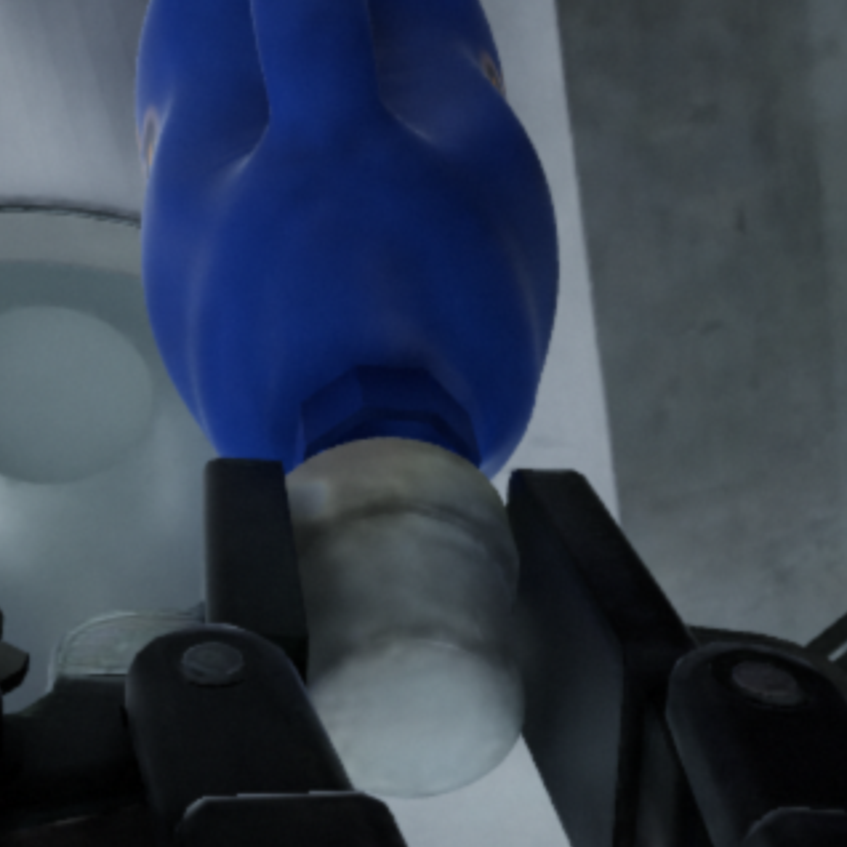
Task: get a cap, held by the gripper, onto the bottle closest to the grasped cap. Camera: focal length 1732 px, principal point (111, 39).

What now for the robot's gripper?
Move the cap 0.0018 m right and 0.0038 m farther from the camera. Then slide it straight on.

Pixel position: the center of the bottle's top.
(389, 483)

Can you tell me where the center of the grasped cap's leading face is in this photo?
(381, 538)

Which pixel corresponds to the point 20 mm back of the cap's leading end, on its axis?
(407, 689)

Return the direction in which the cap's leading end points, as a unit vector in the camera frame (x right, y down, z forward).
[0.03, -0.40, 0.92]

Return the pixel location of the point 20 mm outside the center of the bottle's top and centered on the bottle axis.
(414, 615)

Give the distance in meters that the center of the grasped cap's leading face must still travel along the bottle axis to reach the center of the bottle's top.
0.0130 m

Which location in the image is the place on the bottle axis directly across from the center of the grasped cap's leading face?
(405, 565)
